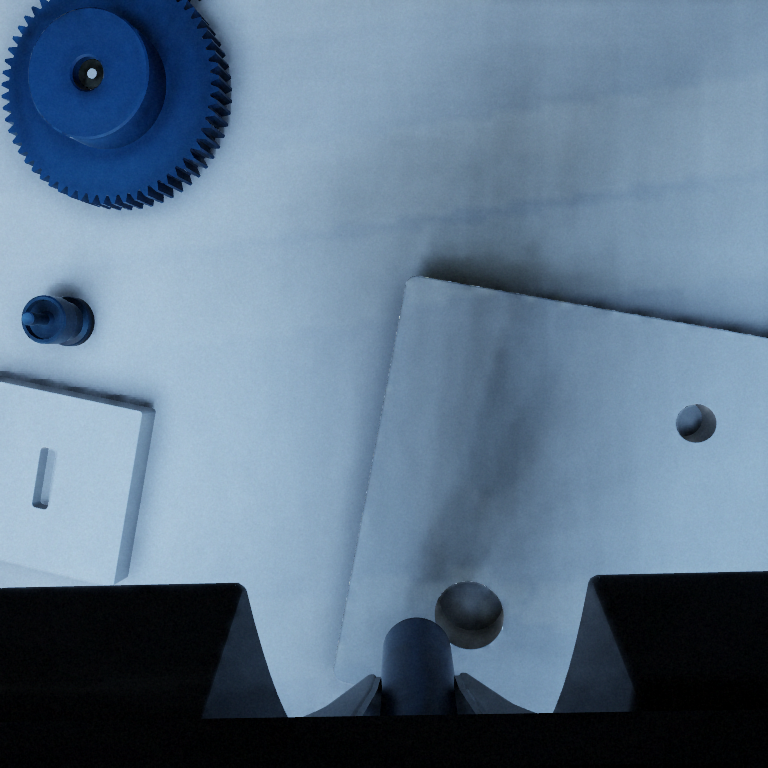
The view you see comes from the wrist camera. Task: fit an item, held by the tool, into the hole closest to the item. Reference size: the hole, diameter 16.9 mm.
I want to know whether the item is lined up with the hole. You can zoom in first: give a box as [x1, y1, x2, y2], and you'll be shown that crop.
[290, 498, 560, 768]
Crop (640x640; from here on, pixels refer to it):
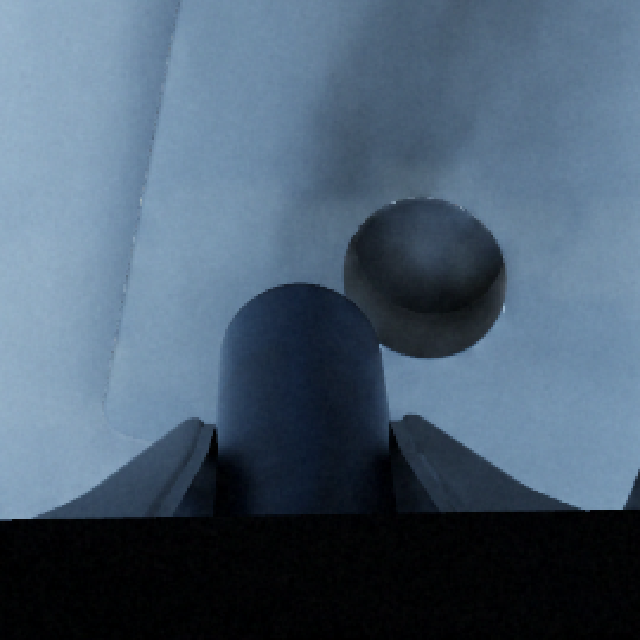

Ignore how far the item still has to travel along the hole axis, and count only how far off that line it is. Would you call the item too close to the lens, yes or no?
No

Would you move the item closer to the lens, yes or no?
Yes

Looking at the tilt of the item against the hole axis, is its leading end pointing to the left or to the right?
left

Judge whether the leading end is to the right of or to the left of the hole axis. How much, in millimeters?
left, 10.5 mm
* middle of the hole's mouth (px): x=424, y=278
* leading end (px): x=300, y=360
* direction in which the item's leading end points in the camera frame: [0.03, -0.05, 1.00]
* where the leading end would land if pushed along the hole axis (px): x=316, y=305
